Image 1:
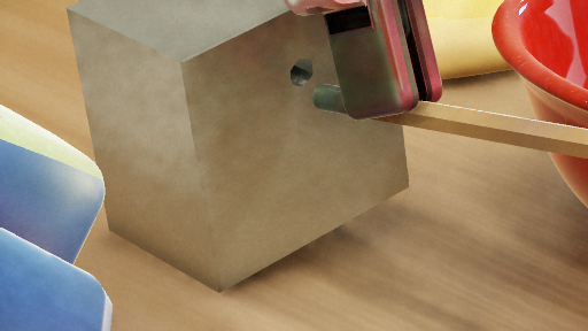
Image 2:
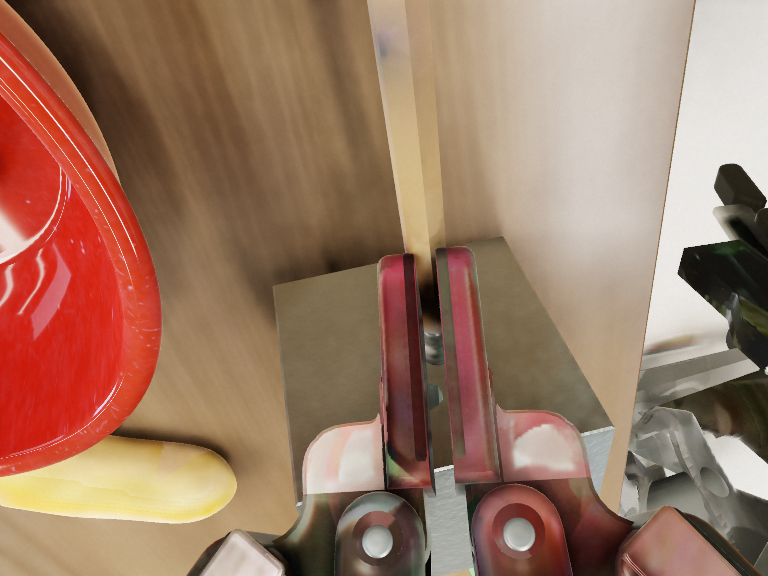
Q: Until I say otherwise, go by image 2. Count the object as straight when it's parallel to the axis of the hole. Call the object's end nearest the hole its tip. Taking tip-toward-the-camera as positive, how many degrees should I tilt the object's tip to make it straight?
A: 10 degrees
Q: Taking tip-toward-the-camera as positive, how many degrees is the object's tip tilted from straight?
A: -10 degrees
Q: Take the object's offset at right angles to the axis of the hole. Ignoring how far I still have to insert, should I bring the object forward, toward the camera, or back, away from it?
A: I should bring it forward.
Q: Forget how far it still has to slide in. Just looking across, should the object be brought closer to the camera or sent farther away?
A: closer
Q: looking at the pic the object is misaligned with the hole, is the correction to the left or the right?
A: to the left
